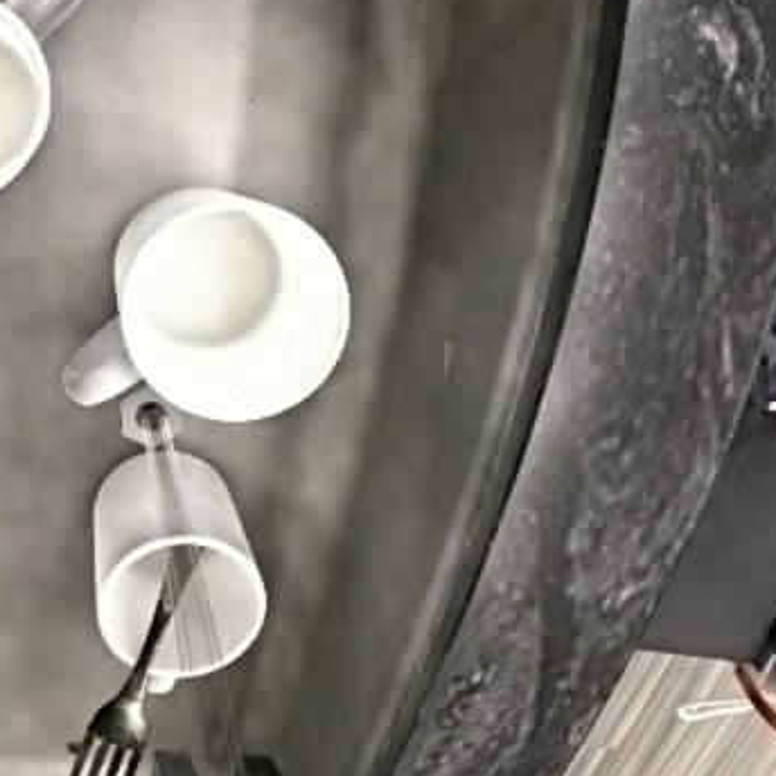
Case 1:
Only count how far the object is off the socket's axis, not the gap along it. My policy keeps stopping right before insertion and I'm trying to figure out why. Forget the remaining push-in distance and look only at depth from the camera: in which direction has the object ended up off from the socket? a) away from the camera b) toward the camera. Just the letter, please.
a
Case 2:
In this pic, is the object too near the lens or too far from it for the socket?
Too far
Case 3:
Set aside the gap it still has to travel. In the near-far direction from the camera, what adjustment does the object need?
Move it nearer the camera.
